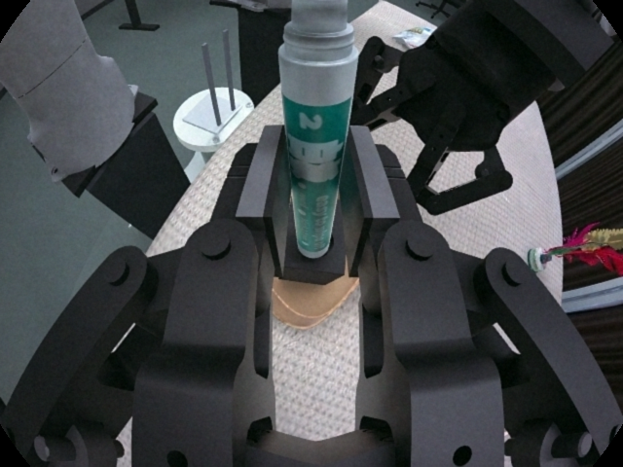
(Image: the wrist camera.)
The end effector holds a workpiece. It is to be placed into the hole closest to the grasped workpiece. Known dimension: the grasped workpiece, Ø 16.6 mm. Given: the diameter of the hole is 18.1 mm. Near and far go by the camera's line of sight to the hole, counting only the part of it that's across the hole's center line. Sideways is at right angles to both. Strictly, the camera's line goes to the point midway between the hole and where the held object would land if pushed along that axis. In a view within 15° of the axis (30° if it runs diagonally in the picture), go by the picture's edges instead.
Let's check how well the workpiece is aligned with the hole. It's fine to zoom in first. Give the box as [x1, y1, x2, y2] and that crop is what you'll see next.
[230, 180, 360, 310]
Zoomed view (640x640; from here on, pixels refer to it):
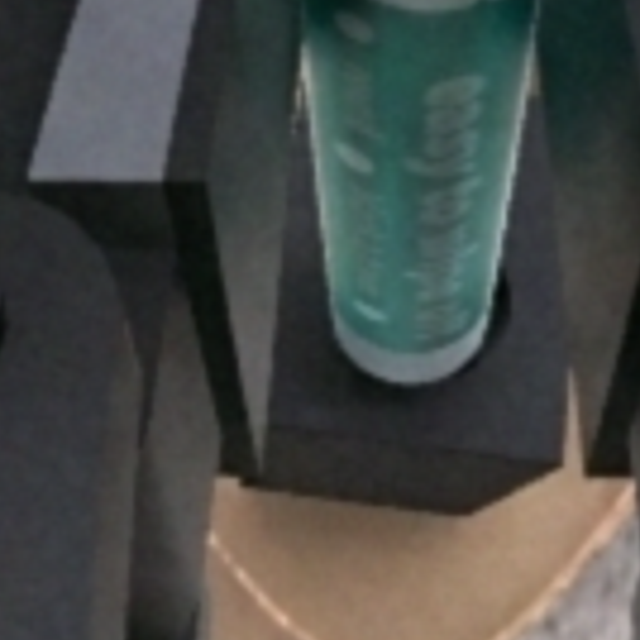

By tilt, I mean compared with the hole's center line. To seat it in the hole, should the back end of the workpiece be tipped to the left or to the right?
right

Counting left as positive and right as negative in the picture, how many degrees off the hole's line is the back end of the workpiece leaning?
10°

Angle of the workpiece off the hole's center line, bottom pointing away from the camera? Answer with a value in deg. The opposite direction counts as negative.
-1

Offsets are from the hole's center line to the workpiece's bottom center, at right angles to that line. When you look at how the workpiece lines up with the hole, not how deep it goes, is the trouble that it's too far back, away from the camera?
No

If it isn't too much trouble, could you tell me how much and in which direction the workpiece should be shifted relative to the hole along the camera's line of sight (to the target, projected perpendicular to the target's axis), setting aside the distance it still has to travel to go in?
4.3 mm away from the camera
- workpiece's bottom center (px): [410, 311]
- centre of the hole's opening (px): [432, 299]
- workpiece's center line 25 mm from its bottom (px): [413, 208]
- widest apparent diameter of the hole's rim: 161 px
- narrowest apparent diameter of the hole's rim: 151 px
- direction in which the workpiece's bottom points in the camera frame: [0.00, 0.41, 0.91]
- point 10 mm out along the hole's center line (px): [449, 273]
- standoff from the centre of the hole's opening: 4.9 mm
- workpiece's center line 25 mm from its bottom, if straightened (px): [454, 237]
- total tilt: 10 deg
